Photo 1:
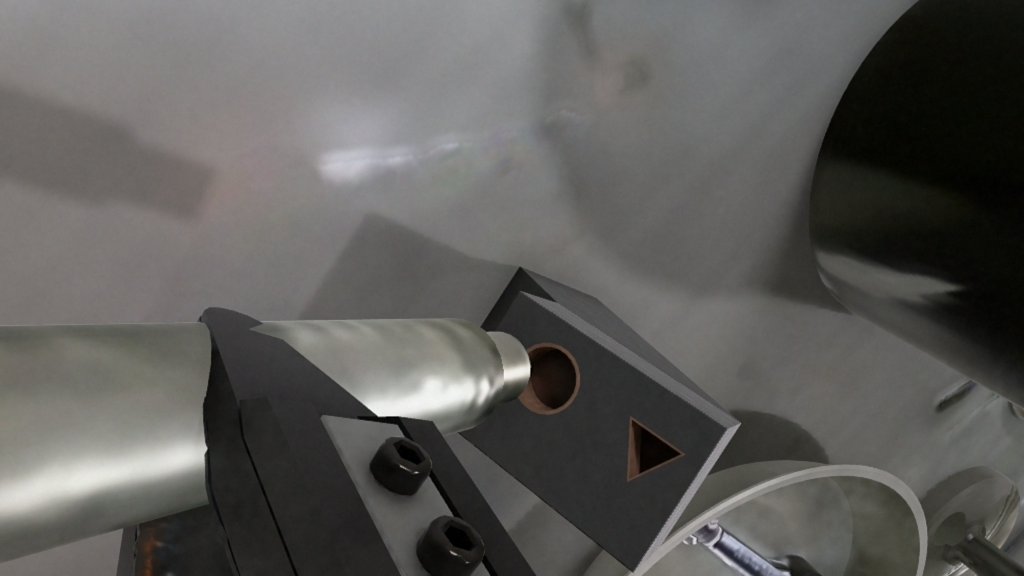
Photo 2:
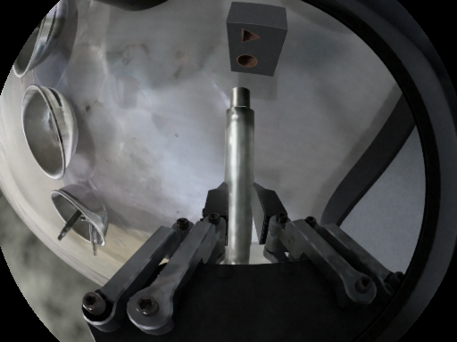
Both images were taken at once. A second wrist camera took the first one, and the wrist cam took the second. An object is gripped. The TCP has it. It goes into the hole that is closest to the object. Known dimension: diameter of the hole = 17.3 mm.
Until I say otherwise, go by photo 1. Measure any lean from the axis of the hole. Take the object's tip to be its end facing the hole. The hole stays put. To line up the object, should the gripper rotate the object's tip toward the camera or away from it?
Rotate the tip 4° away from the camera.
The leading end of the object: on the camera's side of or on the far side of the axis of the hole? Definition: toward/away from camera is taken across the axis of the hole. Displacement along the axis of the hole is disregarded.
camera's side
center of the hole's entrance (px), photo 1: (545, 378)
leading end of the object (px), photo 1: (497, 367)
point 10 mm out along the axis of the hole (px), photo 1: (532, 377)
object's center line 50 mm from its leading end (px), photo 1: (357, 388)
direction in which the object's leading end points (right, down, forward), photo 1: [0.45, 0.03, 0.89]
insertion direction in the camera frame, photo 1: [0.39, 0.13, 0.91]
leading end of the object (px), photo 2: (240, 91)
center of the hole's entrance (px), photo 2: (246, 61)
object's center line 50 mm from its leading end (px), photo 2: (239, 149)
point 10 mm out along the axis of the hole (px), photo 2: (245, 69)
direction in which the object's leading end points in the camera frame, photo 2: [0.02, -1.00, 0.03]
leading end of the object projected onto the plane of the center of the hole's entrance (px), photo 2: (244, 60)
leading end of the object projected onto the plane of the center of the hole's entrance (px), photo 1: (550, 371)
